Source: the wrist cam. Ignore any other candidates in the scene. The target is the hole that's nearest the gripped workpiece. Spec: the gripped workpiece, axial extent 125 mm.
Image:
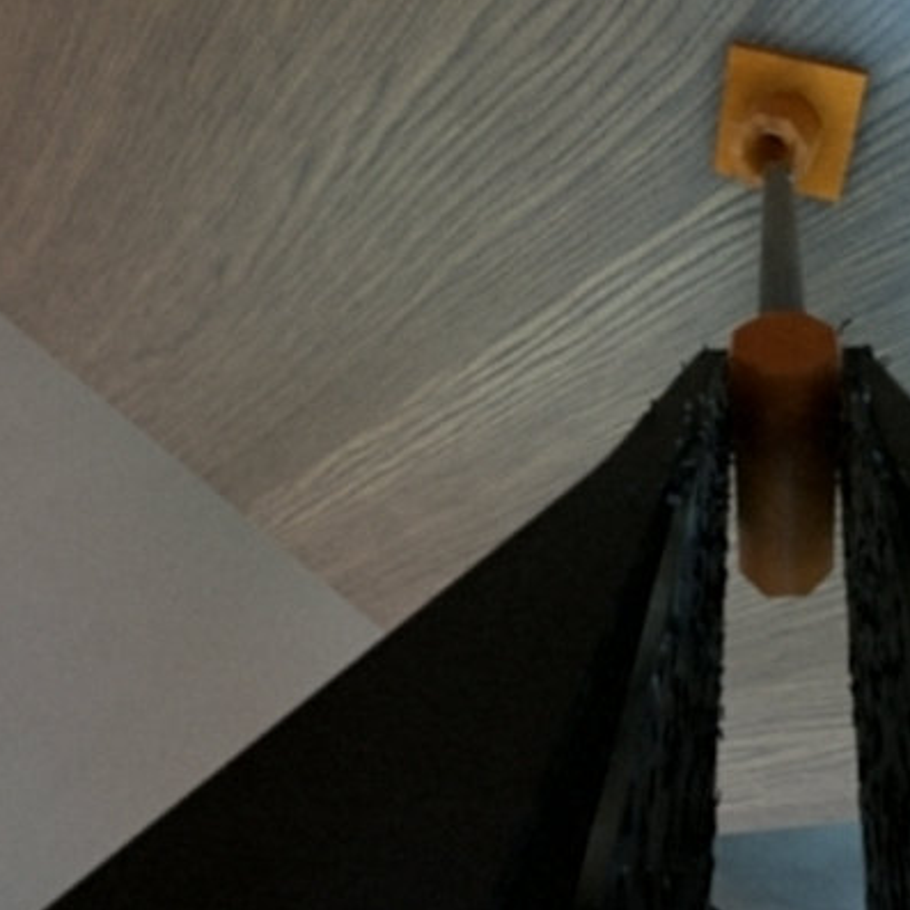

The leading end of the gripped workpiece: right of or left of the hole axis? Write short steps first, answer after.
Leading end at [778, 170], hole at [767, 154]
Gap along the axis ≈ 13.1 mm
Pushed straight in, it lands at [787, 155]
Its miss has a component of 20.0 px right
Scale that way ≈ 3.02 px/mm
Offset = 20.0 / 3.02 = 6.6 mm
Answer: Right
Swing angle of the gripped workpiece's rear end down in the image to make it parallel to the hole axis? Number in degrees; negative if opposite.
+3
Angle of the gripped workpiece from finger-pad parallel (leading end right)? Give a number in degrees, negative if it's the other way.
0
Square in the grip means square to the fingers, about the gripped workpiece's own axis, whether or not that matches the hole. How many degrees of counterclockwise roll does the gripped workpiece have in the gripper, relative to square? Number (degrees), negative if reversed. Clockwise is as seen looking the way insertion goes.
0
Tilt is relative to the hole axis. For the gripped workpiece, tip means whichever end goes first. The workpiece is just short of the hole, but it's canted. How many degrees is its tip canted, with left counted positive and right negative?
+13°
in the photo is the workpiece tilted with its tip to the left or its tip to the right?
left
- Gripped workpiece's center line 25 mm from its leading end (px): [778, 201]
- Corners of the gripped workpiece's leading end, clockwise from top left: [766, 159], [789, 159], [789, 181], [766, 181]
